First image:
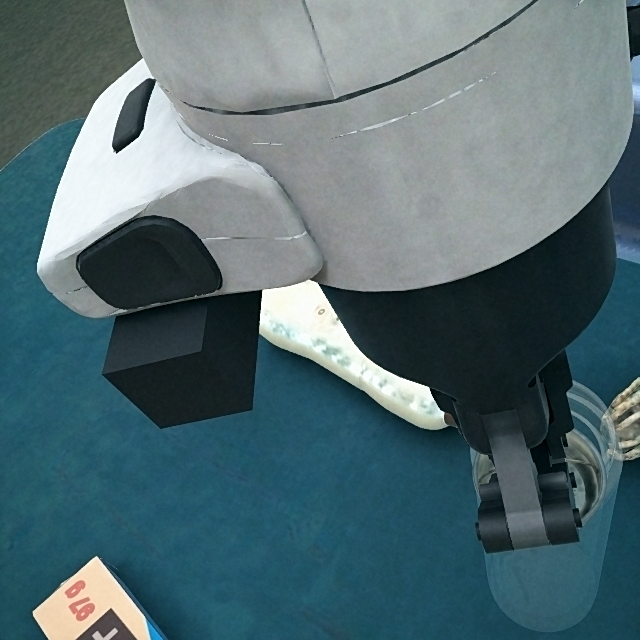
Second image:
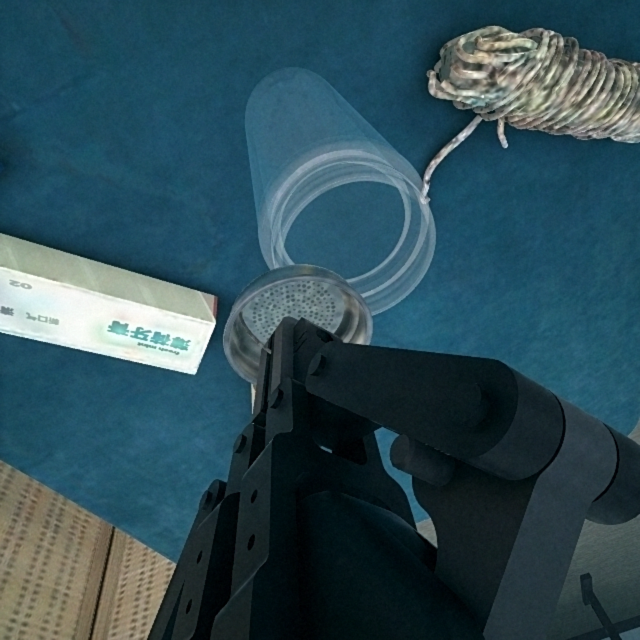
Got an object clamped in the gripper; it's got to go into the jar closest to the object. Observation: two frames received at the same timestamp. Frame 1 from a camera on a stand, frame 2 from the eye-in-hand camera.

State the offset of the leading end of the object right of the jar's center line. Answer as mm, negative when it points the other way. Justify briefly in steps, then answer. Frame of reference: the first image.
Leading end at [537, 489], jar at [544, 428]
Gap along the axis ≈ 3.2 mm
Pushed straight in, it lands at [537, 492]
Its miss has a component of 6.3 px left
Scale that way ≈ 2.43 px/mm
Offset = 6.3 / 2.43 = 2.6 mm
So: -2.6

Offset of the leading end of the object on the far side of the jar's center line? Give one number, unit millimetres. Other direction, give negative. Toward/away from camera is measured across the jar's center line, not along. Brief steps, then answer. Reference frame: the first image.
The first image: leading end at [537, 489], jar at [544, 428]
The second image: leading end at [294, 313], jar at [357, 255]
Let g be the gap along the axis, d the offset away from the first image's camera, and s the offset to the right in the first image
s ≈ -2.6 mm
In the first image it looks -25.3 mm out along the axis: 0.5 g + 0.87 d + 0.01 s = -25.3
In the second image it looks 8.8 mm out along the axis: 0.54 g - 0.29 d + 0.79 s = 8.8
Solving: g = 3.4 mm, d = -31.0 mm
So: -31.0
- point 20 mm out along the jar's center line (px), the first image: [545, 404]
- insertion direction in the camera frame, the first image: [0.22, 0.61, 0.76]
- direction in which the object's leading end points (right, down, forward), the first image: [0.20, 0.62, 0.76]
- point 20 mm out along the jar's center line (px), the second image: [372, 286]
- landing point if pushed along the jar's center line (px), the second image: [293, 308]

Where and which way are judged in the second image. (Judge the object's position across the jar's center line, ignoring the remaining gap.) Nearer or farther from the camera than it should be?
farther

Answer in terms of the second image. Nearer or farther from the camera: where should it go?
nearer
